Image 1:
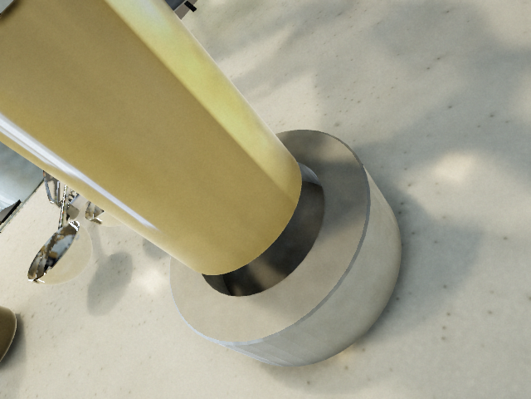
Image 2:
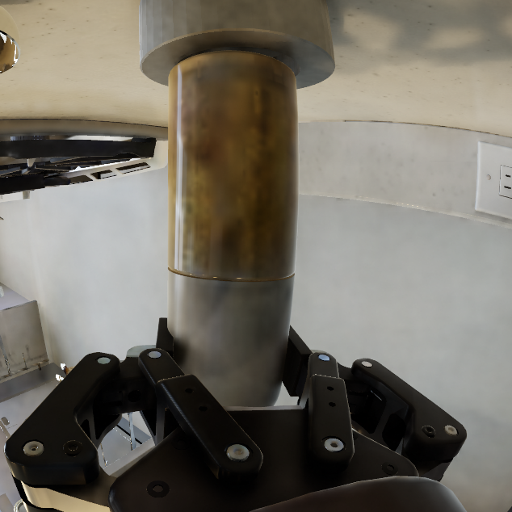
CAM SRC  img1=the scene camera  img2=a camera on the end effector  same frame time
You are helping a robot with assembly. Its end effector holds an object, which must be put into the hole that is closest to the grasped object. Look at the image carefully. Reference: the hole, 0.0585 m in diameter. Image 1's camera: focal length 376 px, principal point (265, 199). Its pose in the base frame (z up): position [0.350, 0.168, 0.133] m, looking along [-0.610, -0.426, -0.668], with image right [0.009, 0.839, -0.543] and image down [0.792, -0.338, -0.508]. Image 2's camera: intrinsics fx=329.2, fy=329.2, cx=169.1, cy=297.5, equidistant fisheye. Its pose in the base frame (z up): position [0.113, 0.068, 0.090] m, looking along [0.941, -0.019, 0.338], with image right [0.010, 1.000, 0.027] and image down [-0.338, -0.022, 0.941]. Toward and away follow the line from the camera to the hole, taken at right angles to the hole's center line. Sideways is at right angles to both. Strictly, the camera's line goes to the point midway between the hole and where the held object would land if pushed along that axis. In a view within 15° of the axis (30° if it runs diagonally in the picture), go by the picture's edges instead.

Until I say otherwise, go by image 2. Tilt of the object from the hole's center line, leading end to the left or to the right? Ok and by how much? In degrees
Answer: Right, 1°

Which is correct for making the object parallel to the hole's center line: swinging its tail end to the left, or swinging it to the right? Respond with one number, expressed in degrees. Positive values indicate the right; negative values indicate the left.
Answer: +1

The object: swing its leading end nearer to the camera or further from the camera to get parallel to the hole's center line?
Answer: Nearer

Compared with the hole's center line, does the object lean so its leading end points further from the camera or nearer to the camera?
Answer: Further

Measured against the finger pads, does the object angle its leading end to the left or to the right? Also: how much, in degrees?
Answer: Left, 2°

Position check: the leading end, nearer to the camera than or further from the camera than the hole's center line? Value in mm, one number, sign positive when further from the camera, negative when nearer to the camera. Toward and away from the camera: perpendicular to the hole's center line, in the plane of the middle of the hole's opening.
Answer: -5

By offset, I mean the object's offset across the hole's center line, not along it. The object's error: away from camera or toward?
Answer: Toward the camera.
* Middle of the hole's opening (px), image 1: (255, 222)
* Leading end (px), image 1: (239, 208)
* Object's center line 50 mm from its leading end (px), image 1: (140, 119)
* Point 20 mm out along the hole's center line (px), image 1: (223, 195)
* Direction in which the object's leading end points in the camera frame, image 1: [0.57, 0.57, 0.60]
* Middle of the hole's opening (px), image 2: (237, 69)
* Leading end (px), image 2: (232, 77)
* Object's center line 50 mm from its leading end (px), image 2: (233, 181)
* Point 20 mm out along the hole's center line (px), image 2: (239, 108)
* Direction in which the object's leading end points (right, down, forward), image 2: [0.00, -0.97, -0.25]
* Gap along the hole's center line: 6 mm
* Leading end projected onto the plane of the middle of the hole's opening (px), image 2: (231, 66)
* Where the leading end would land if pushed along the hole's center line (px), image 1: (247, 215)

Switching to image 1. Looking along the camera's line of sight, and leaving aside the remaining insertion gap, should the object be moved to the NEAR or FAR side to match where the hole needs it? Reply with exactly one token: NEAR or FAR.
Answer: NEAR

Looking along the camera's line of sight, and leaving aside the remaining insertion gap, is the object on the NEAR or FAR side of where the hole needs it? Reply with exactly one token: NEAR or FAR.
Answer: FAR

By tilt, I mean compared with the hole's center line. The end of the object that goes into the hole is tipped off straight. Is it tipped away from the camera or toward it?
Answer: toward
